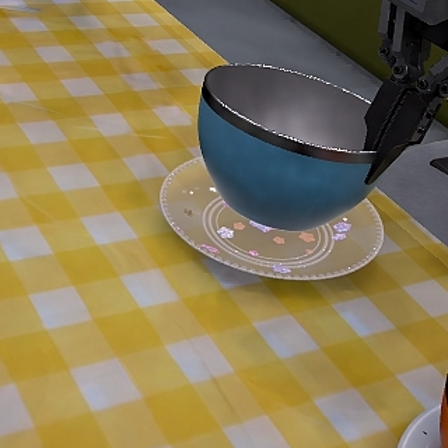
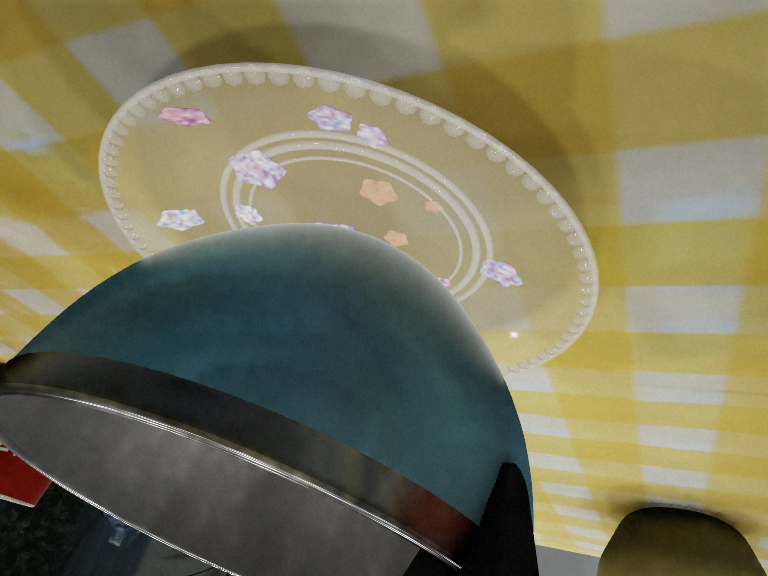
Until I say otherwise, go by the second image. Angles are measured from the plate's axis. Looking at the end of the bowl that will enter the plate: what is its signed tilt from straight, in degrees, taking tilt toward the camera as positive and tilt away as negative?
-6°

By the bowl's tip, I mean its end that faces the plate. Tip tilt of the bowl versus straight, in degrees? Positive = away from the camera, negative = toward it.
+6°

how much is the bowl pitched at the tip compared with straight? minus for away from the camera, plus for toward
-6°

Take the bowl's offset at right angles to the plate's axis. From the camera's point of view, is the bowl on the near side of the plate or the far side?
The far side.

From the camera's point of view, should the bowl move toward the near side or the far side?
Toward the near side.

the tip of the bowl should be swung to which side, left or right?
left

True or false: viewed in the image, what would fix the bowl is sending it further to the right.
False
